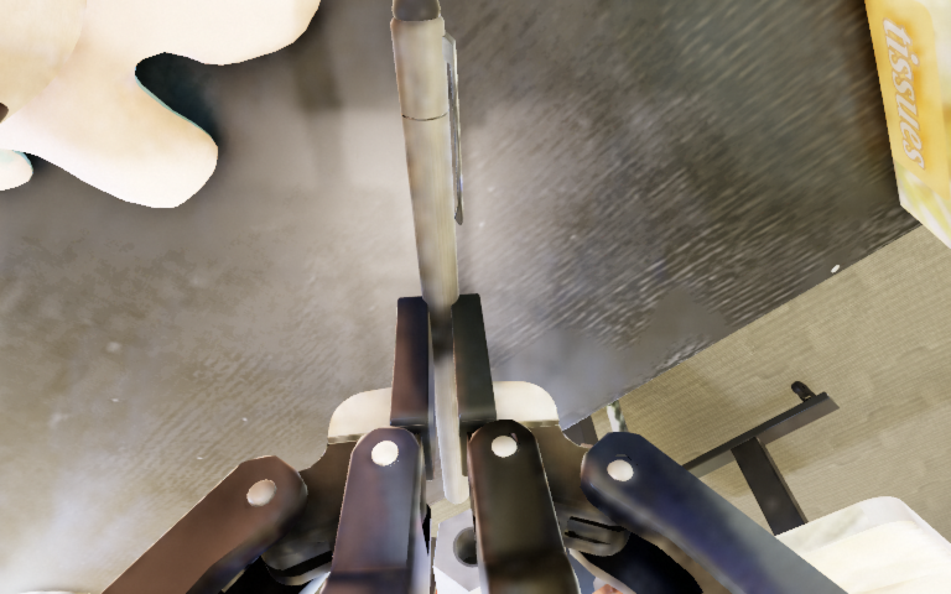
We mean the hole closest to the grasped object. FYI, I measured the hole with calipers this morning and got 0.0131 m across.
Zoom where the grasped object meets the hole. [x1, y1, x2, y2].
[350, 394, 550, 594]
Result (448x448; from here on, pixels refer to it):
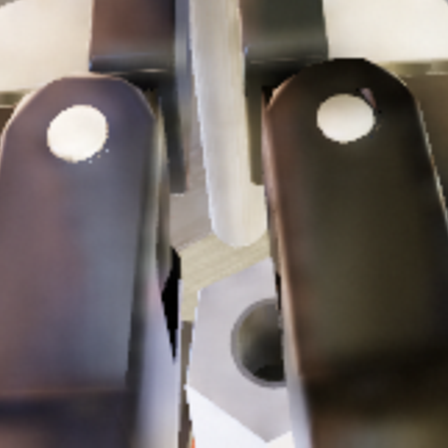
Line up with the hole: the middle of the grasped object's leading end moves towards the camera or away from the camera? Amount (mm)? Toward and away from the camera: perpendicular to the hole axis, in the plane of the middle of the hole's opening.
towards, 5.1 mm
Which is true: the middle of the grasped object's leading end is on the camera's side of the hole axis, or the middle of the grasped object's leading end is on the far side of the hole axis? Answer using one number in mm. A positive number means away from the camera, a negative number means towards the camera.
5.1
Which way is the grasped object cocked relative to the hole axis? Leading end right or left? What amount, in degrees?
0 deg
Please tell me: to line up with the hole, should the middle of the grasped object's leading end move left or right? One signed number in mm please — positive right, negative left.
4.5
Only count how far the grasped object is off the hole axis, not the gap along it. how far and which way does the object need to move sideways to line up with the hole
4.5 mm right
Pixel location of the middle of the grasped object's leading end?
(239,223)
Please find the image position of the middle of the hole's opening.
(275,341)
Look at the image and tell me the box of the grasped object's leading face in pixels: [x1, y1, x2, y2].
[212, 197, 267, 249]
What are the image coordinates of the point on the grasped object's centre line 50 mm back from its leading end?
(222,24)
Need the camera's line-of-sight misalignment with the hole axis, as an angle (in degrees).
23 deg
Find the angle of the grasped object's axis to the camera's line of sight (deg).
28 deg
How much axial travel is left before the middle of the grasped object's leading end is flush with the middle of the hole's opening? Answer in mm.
31.2 mm
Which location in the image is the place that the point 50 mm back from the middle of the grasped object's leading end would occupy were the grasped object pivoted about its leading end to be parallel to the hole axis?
(224,24)
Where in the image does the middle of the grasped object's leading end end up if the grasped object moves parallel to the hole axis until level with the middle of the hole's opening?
(247,314)
